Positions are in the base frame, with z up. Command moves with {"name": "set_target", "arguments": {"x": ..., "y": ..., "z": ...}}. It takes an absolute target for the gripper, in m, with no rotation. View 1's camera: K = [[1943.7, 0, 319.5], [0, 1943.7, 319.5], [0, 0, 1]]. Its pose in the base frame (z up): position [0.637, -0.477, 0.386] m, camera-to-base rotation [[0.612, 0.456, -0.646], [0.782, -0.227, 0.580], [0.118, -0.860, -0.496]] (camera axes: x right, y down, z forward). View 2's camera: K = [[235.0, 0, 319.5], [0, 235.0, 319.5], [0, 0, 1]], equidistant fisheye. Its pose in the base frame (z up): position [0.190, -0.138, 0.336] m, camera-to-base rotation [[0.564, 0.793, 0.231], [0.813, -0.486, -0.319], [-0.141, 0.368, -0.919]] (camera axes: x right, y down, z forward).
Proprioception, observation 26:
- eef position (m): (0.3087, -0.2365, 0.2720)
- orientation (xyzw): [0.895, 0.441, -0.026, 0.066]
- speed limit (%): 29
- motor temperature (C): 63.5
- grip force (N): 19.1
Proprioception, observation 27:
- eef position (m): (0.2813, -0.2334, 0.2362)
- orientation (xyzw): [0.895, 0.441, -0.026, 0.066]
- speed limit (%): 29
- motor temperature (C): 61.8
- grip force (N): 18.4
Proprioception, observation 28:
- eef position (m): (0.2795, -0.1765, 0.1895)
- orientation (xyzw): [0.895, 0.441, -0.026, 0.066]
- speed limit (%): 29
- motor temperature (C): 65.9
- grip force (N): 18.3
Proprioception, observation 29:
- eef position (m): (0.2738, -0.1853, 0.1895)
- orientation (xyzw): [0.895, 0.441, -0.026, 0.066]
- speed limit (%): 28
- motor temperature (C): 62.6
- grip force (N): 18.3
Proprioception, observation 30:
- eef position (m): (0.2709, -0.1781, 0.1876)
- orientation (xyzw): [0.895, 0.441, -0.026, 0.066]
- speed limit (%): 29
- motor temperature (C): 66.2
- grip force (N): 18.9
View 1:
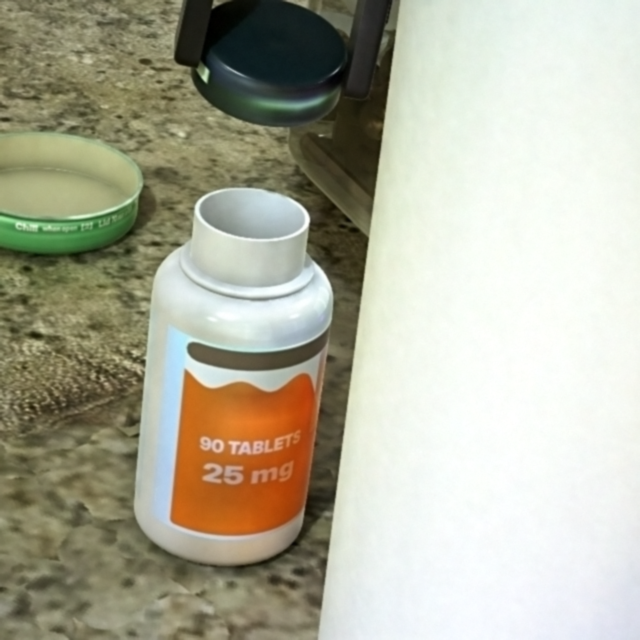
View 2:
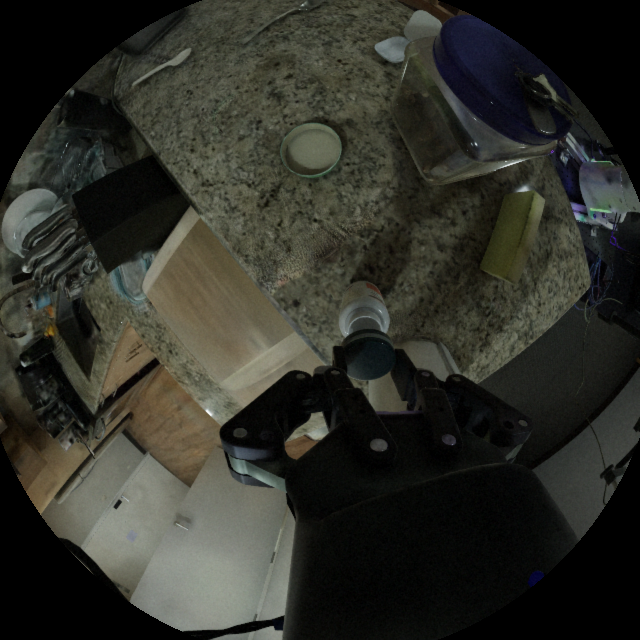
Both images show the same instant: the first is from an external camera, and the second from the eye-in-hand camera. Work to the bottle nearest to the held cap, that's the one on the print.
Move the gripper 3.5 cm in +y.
{"name": "set_target", "arguments": {"x": 0.2709, "y": -0.1431, "z": 0.1876}}

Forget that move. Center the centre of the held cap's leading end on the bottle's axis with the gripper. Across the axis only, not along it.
{"name": "set_target", "arguments": {"x": 0.2737, "y": -0.1796, "z": 0.1876}}
